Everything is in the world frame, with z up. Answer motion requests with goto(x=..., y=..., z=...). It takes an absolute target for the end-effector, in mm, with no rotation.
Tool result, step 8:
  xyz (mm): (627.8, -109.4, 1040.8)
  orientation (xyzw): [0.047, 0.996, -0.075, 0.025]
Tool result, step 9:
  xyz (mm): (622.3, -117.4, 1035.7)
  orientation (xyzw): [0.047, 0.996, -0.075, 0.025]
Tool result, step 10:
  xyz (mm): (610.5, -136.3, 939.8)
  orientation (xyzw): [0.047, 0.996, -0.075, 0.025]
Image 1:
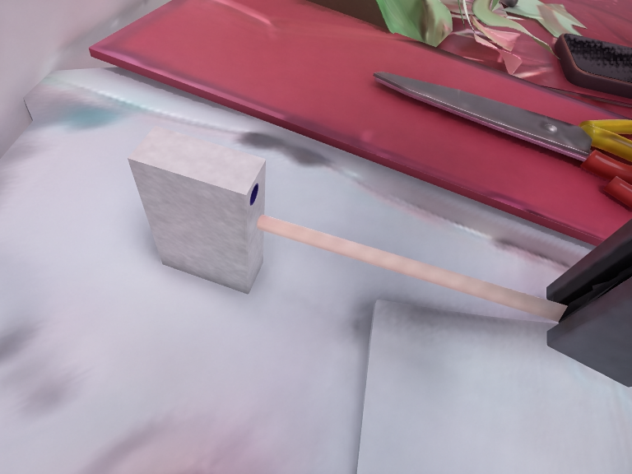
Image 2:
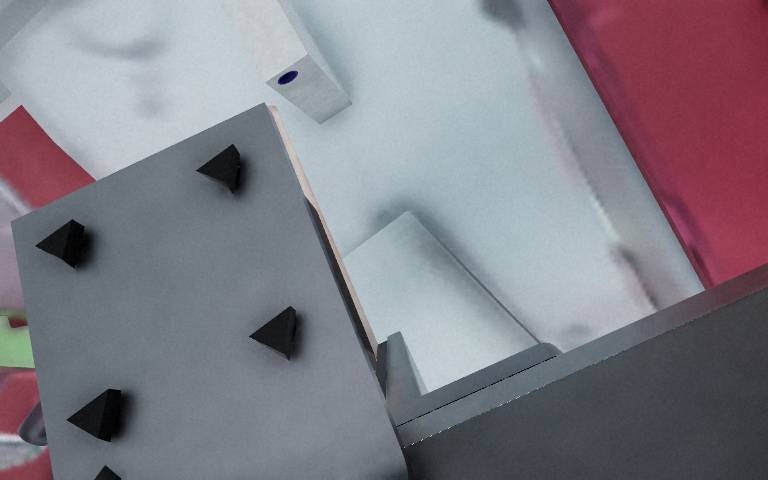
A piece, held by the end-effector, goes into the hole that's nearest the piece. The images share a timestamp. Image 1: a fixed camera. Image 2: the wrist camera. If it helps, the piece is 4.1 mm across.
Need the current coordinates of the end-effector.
(610.5, -136.3, 939.8)
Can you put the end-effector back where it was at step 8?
goto(x=627.8, y=-109.4, z=1040.8)
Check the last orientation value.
[0.047, 0.996, -0.075, 0.025]
